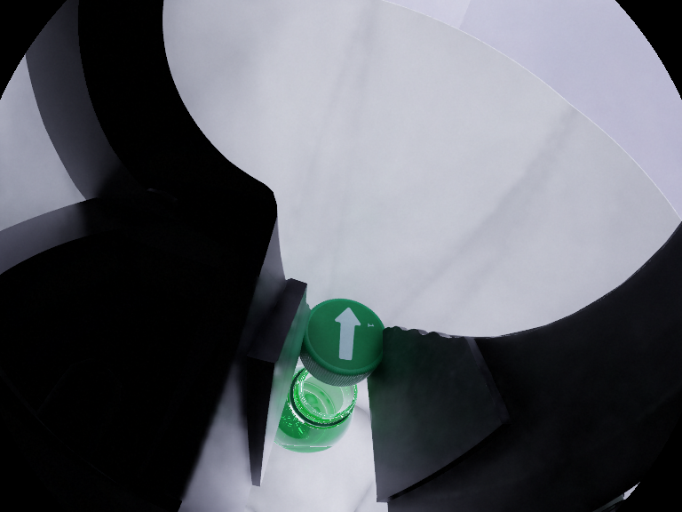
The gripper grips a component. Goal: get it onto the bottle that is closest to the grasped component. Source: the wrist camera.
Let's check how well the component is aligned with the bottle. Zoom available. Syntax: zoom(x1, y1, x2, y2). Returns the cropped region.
zoom(230, 280, 410, 460)
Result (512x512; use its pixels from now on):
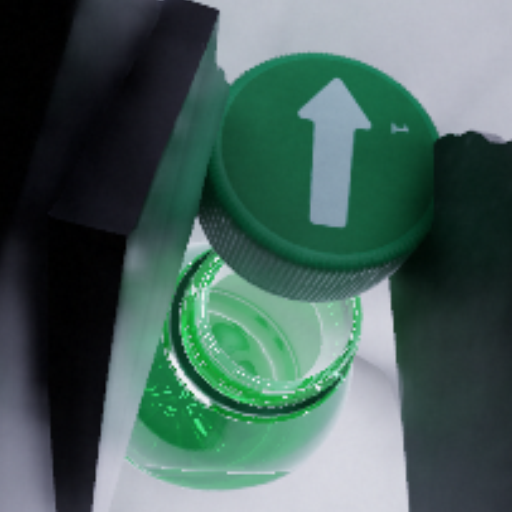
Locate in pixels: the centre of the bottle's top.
(282,309)
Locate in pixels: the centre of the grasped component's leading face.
(308,194)
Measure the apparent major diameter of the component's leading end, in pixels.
230 px
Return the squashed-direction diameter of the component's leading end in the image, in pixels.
199 px
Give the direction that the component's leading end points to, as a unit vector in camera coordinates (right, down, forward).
[-0.23, 0.70, 0.68]
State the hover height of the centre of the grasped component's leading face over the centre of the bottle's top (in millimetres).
18.8 mm
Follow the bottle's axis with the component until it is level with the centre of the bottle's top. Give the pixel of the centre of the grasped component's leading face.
(278,237)
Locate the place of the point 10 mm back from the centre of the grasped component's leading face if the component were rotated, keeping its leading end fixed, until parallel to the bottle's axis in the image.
(329,164)
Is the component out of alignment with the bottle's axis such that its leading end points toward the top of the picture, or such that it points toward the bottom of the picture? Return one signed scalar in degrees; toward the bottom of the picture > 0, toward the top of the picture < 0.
4
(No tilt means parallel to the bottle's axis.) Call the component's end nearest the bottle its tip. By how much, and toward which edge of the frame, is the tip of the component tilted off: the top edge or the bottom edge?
4° toward the bottom edge
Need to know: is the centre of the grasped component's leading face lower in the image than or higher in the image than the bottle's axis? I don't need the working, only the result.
Higher
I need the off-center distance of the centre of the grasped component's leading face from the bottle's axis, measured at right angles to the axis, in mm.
11.5 mm
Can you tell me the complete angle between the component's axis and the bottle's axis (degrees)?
4 degrees
